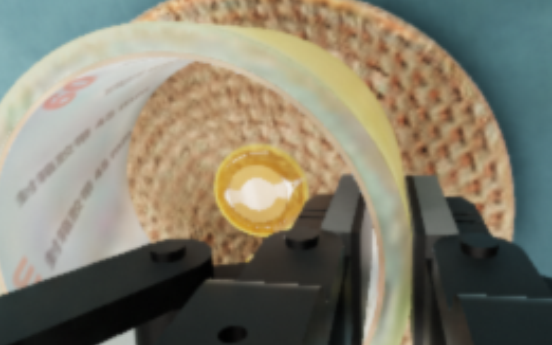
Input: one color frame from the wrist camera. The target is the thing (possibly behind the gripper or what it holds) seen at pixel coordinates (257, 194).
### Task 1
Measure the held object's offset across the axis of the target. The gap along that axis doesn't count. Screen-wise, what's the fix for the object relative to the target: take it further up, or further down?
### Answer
Take it further down on the screen.

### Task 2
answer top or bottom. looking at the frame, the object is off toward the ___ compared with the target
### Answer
top

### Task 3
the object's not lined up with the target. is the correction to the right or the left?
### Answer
to the right

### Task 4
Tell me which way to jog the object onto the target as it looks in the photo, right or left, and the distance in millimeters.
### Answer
Right, 1.0 millimeters
